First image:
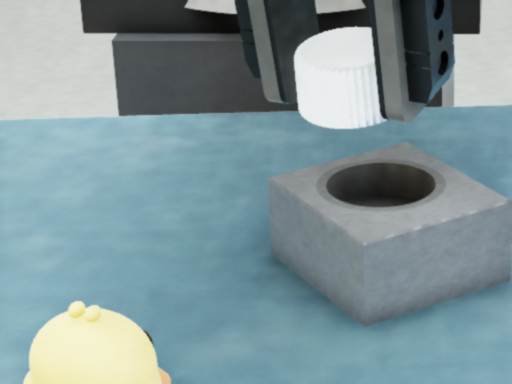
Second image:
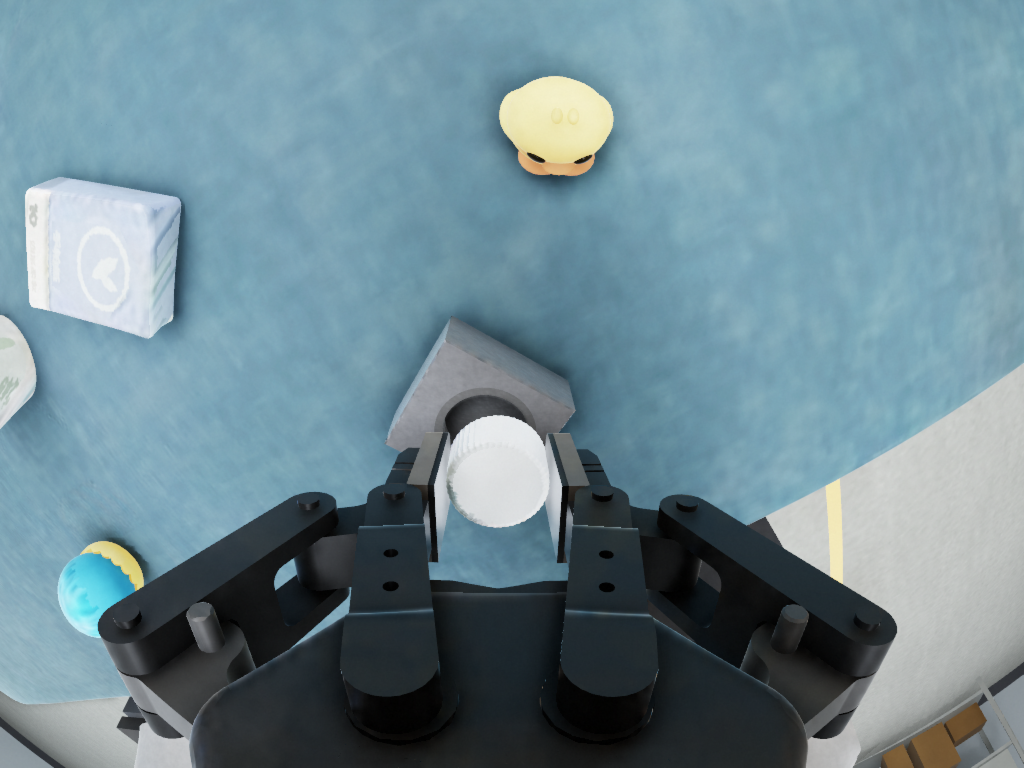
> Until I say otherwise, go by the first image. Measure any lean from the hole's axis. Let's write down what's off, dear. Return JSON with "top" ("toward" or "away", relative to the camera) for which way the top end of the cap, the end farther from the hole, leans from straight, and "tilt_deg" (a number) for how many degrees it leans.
{"top": "toward", "tilt_deg": 5.8}

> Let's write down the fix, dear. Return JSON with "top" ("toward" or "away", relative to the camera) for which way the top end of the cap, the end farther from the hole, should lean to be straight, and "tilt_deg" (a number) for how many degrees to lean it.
{"top": "away", "tilt_deg": 5.8}

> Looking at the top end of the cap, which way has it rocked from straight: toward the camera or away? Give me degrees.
Toward the camera, 5.8°

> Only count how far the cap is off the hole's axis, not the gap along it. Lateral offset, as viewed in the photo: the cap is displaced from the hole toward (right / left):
Left

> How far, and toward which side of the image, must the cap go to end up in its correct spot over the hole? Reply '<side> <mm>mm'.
right 7.1mm

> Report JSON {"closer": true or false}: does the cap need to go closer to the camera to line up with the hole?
{"closer": false}

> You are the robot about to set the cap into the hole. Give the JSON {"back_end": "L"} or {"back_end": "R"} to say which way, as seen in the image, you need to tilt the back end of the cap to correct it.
{"back_end": "R"}

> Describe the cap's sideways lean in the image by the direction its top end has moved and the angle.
Left, 3.5°

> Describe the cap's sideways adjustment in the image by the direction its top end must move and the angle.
Right, 3.5°
